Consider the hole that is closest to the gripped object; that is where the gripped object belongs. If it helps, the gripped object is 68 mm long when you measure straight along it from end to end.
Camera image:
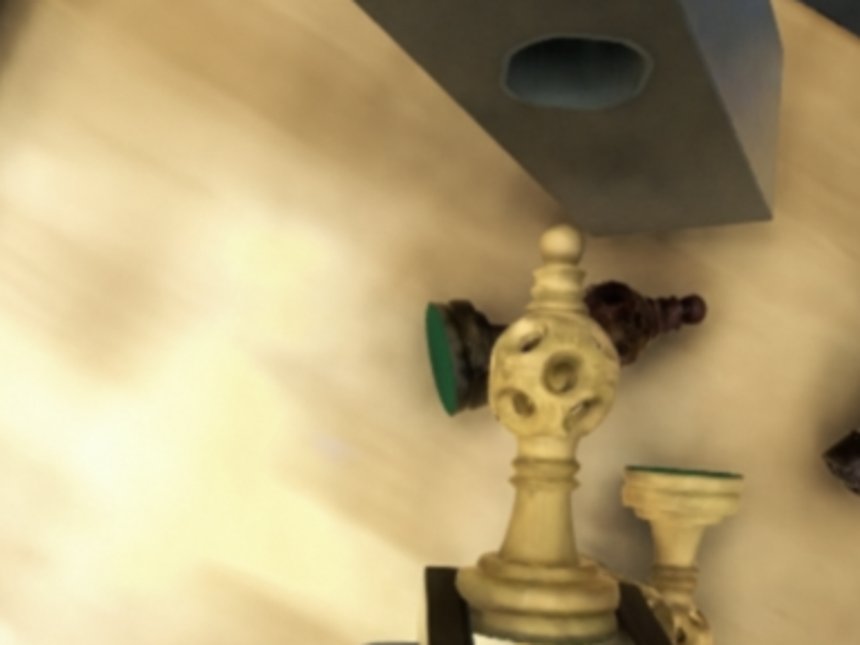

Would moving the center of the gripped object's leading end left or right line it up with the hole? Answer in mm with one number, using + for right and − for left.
+0.1
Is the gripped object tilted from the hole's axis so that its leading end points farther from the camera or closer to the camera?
closer
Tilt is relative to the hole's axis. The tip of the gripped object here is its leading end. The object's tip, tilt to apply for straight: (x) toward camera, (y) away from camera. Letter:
y
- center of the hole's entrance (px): (574, 74)
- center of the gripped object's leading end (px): (563, 225)
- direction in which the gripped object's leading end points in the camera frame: [0.06, -1.00, -0.07]
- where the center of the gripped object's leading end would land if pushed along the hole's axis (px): (573, 74)
